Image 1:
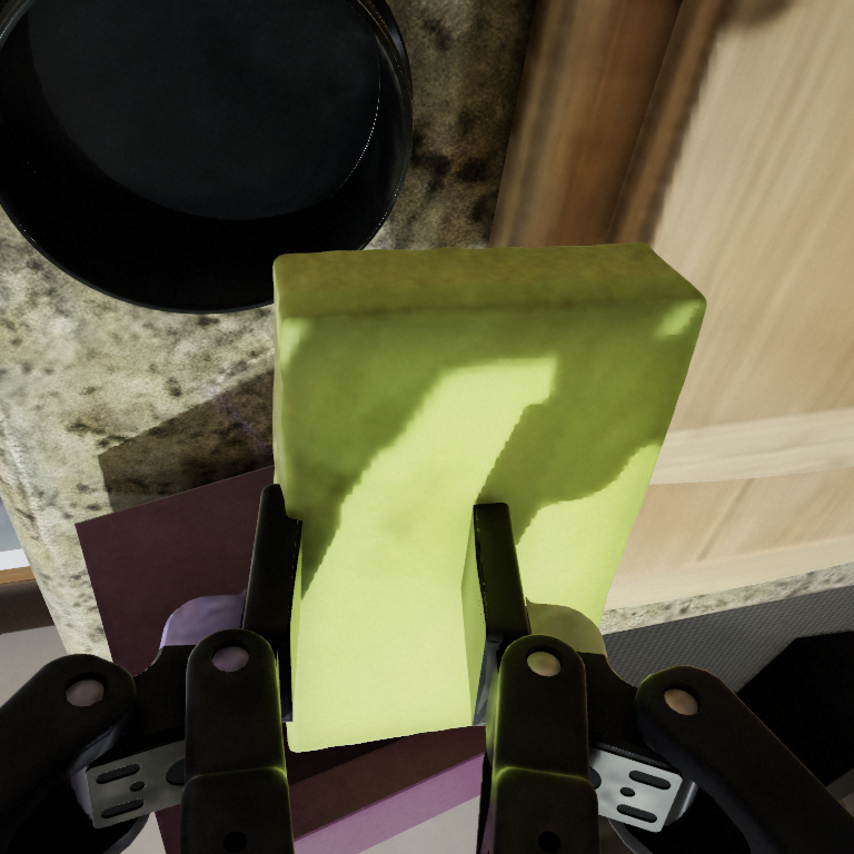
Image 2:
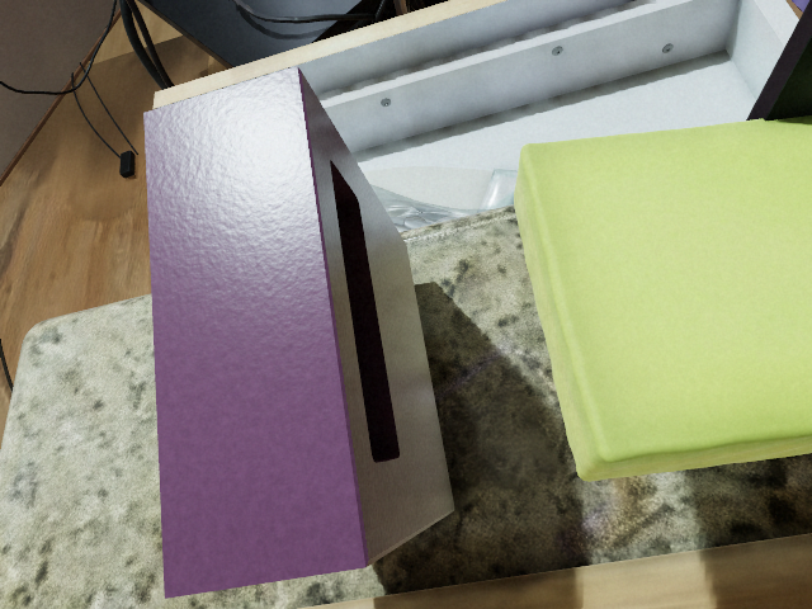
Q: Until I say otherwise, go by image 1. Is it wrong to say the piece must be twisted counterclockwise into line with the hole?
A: No
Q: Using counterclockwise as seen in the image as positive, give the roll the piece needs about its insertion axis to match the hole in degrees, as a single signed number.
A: 13
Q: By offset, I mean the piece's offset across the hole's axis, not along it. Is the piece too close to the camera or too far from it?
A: Too close
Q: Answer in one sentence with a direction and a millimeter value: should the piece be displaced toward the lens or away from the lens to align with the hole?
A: It should be displaced 9.3 mm away from the lens.
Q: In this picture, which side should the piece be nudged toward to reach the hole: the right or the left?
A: It should be nudged toward the left.
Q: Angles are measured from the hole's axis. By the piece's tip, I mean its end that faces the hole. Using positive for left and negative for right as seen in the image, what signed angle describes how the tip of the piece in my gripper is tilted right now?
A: -2°
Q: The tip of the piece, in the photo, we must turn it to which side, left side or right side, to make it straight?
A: left
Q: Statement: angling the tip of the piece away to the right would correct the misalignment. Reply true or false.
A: false
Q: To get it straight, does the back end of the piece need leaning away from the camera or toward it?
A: Toward the camera
